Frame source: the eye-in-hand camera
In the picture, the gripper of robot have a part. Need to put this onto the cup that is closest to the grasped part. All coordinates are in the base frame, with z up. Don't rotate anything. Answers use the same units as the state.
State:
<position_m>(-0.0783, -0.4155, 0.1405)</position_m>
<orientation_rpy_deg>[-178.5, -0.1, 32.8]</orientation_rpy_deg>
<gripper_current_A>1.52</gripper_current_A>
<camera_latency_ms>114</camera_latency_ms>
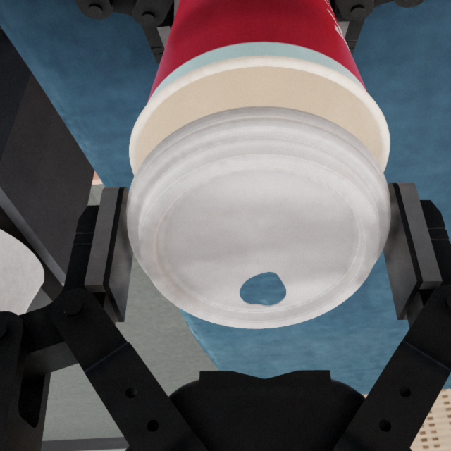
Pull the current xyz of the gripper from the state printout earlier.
(-0.0783, -0.4155, 0.1405)

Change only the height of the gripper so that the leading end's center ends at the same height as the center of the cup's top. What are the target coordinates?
(-0.0783, -0.4155, 0.1299)

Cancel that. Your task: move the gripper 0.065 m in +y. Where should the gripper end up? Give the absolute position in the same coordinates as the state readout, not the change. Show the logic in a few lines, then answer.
Now at (-0.0783, -0.4155, 0.1405)
Move by (0.0000, 0.0650, 0.0000)
x: -0.0783 + 0.0000 = -0.0783
y: -0.4155 + 0.0650 = -0.3505
z: 0.1405 + 0.0000 = 0.1405
=> (-0.0783, -0.3505, 0.1405)
